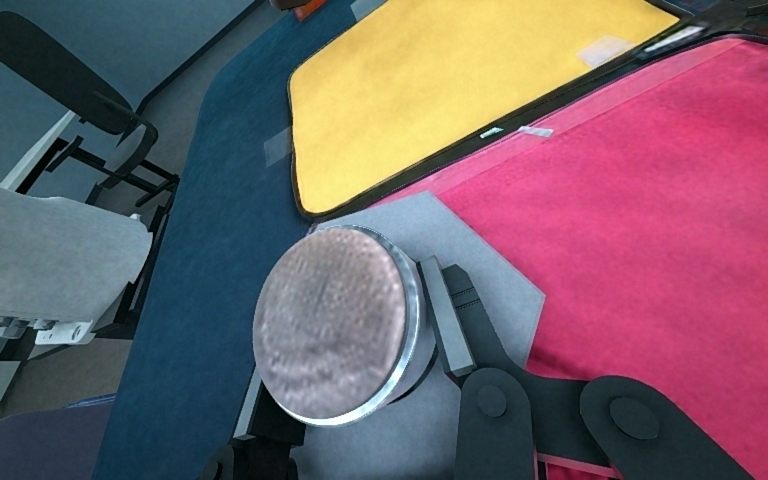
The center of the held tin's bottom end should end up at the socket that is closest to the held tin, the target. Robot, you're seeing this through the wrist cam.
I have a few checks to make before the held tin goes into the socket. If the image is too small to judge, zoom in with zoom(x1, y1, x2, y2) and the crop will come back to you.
zoom(260, 150, 590, 480)
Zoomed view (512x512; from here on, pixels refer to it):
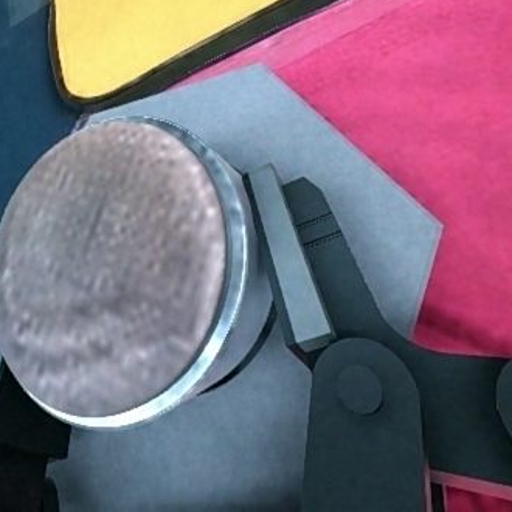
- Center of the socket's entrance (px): (170, 261)
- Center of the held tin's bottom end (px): (160, 258)
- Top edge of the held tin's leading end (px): (189, 149)
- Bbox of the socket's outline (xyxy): [78, 154, 285, 398]
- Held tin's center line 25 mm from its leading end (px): (101, 250)
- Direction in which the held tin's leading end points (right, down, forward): [0.39, 0.33, 0.86]
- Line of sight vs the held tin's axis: 28°
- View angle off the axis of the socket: 29°
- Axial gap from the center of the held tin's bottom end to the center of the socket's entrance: 9.8 mm
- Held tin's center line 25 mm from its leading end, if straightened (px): (99, 240)
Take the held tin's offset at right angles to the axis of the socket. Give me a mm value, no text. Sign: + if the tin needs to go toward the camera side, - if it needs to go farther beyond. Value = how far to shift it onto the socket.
-2.7
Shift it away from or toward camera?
Away
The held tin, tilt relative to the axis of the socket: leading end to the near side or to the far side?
Far side
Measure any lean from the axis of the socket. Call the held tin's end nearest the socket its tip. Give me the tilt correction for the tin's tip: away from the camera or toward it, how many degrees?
Toward the camera, 3°
